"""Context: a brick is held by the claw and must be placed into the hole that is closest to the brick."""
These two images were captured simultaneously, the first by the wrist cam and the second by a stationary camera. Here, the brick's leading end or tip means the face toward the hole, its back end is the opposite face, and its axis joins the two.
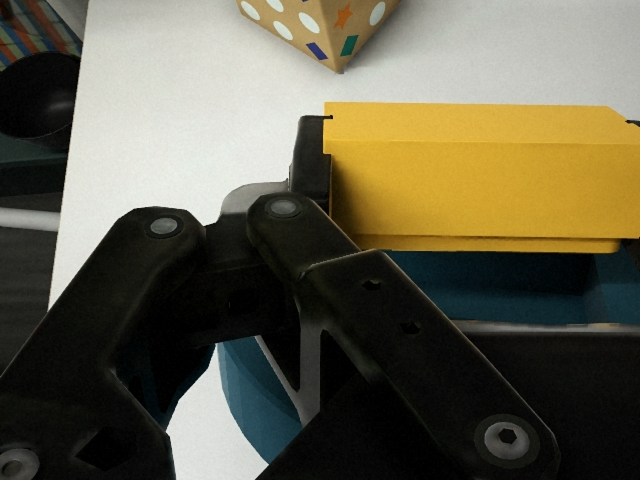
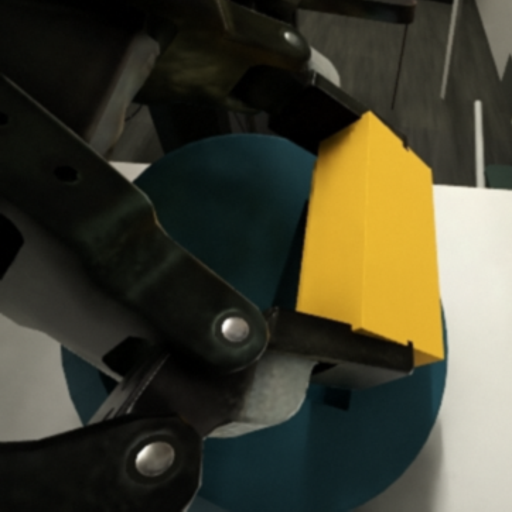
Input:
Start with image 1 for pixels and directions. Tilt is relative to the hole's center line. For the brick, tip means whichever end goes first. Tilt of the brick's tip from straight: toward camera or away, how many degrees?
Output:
Toward, 10°
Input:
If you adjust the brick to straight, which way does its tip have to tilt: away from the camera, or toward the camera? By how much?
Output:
Away from the camera, 10 degrees
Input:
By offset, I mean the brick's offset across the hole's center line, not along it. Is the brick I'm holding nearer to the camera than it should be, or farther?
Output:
It's nearer than it should be.
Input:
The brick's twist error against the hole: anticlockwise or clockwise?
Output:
The twist error is anticlockwise.
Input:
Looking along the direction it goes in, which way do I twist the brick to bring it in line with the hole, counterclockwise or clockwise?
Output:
Twist it 9° clockwise.
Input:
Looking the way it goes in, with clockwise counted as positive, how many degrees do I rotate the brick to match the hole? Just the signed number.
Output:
+9
